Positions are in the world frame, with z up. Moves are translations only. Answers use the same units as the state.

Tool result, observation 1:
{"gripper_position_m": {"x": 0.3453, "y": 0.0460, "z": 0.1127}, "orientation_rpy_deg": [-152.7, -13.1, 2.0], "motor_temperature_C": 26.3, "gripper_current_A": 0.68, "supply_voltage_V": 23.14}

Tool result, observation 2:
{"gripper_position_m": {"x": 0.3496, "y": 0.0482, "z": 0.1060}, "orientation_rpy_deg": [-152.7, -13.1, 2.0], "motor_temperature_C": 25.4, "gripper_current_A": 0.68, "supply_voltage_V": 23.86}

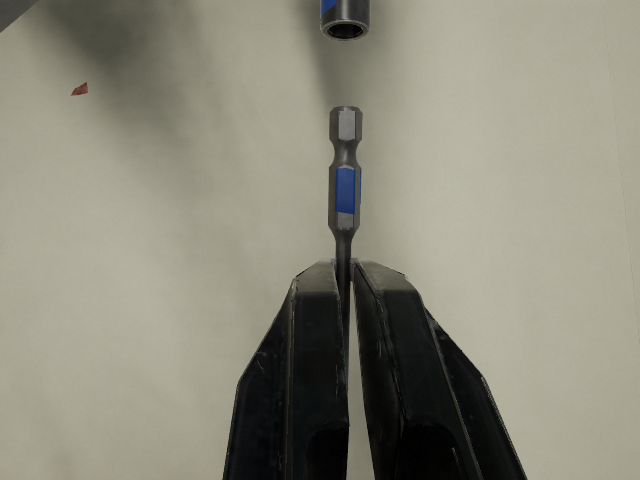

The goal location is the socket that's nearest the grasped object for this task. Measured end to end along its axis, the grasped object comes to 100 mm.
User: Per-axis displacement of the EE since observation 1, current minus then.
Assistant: {"x": 0.0043, "y": 0.0022, "z": -0.0067}
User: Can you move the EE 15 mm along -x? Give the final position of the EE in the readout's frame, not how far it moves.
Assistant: {"x": 0.3346, "y": 0.0482, "z": 0.1060}
